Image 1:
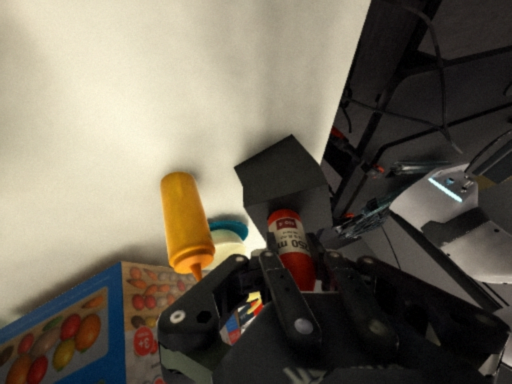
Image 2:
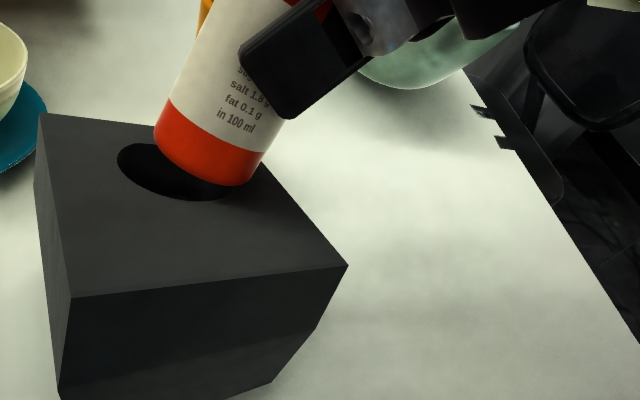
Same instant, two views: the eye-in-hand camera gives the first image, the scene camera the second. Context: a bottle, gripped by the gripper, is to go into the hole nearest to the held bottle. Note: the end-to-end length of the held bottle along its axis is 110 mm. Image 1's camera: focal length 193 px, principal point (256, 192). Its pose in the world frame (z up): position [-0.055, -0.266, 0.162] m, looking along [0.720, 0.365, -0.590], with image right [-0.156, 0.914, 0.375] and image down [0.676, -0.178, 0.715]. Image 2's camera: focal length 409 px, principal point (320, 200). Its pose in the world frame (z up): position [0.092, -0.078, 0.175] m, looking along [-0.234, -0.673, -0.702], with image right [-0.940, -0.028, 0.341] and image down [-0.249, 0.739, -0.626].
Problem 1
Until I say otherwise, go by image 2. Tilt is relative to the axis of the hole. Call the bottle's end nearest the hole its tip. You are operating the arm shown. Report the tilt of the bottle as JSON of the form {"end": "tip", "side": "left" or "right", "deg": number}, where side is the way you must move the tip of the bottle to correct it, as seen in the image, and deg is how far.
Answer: {"end": "tip", "side": "right", "deg": 12}
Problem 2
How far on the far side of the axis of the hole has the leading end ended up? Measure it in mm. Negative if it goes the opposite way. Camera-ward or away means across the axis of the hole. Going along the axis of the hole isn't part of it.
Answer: 1.5
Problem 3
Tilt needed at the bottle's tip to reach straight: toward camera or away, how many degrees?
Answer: Away, 3°
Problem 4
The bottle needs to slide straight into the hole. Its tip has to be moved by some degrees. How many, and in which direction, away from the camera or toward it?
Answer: 3 degrees, away from the camera.
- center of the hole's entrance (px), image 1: (283, 220)
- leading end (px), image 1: (283, 220)
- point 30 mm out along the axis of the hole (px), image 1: (288, 245)
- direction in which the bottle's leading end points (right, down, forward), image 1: [-0.02, -0.55, 0.84]
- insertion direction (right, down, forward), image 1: [-0.06, -0.71, 0.70]
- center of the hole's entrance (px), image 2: (179, 169)
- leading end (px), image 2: (200, 160)
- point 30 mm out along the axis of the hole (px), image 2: (202, 78)
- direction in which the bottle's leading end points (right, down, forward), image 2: [-0.53, 0.79, 0.31]
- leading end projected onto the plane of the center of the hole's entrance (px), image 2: (197, 171)
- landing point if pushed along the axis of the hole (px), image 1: (282, 216)
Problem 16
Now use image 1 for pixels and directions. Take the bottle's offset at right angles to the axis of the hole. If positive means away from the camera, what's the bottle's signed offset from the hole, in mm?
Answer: -5.6 mm
